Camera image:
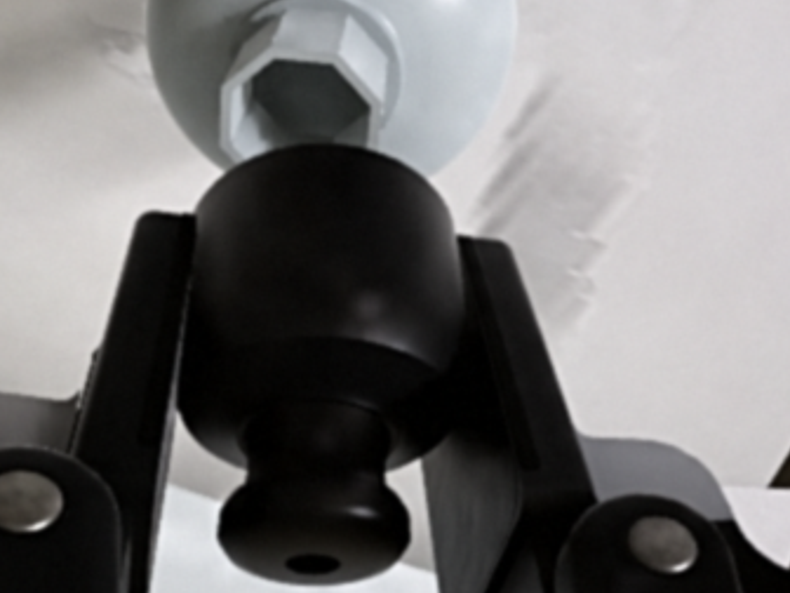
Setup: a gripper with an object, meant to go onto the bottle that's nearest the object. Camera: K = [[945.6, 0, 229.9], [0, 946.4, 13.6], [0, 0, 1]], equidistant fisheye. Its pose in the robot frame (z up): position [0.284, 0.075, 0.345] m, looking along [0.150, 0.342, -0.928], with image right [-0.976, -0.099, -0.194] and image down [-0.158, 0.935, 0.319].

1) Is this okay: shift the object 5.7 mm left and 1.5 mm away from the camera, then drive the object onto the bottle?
No. Tilt the object's rear end 9° left and 13° towards the camera, pivoting on its leading end. Then make that move, and push it straight on.
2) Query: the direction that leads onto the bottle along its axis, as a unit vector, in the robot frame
[0.00, 0.00, -1.00]
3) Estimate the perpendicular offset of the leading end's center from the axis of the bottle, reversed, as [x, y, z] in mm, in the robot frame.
[5.8, 1.0, 0.0]
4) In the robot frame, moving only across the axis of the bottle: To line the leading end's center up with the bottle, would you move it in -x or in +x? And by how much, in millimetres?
+x, 5.8 mm
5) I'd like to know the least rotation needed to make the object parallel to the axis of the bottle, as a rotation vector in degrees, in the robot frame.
[14, 8, 0]
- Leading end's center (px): x=321, y=237
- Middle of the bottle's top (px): x=299, y=125
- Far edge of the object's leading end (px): x=293, y=316
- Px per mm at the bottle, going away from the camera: 6.9
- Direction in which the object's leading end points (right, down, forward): [0.08, -0.55, 0.83]
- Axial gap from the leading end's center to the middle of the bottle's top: 27.2 mm
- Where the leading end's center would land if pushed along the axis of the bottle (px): x=344, y=125
